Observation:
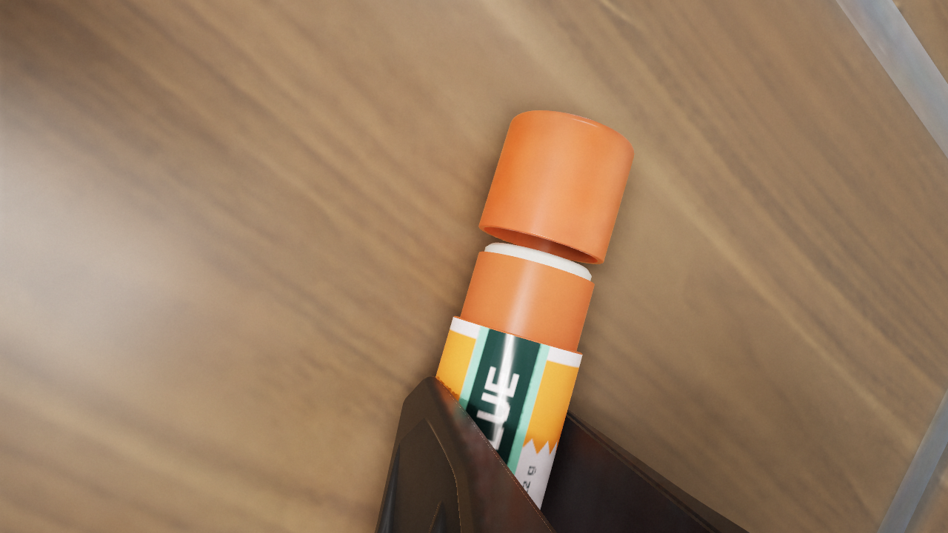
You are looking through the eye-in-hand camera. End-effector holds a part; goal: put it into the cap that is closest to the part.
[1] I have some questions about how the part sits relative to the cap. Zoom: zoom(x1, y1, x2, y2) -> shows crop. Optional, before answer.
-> zoom(370, 183, 720, 533)
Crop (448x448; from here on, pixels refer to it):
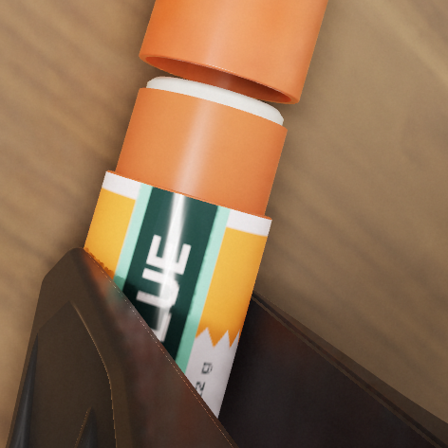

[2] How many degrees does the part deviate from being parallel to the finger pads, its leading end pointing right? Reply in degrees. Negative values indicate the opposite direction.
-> 1

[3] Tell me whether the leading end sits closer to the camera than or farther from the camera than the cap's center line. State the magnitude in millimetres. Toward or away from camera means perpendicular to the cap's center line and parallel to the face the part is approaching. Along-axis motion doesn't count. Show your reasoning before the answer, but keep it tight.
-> Leading end at (216, 95), cap at (217, 80)
Gap along the axis ≈ 2.7 mm
Pushed straight in, it lands at (221, 79)
Its miss has a component of 1.4 px closer to the camera
Scale that way ≈ 0.71 px/mm
Offset = 1.4 / 0.71 = 2.0 mm
Answer: 2.0 mm closer

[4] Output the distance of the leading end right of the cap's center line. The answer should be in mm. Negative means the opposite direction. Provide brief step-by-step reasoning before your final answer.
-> Leading end at (216, 95), cap at (217, 80)
Gap along the axis ≈ 2.7 mm
Pushed straight in, it lands at (221, 79)
Its miss has a component of 3.6 px right
Scale that way ≈ 6.12 px/mm
Offset = 3.6 / 6.12 = 0.6 mm
Answer: 0.6

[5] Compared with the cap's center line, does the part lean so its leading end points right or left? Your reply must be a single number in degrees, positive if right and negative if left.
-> -1

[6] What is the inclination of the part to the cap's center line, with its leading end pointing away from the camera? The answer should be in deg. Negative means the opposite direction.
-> 2

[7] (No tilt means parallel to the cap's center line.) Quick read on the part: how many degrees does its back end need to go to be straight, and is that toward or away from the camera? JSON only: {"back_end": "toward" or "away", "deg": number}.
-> {"back_end": "away", "deg": 2}

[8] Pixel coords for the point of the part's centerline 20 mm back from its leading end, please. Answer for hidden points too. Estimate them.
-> (182, 214)

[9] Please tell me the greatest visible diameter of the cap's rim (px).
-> 152

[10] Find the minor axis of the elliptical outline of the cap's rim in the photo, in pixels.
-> 18

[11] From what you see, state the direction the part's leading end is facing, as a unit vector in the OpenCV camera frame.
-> [0.28, -0.96, 0.08]
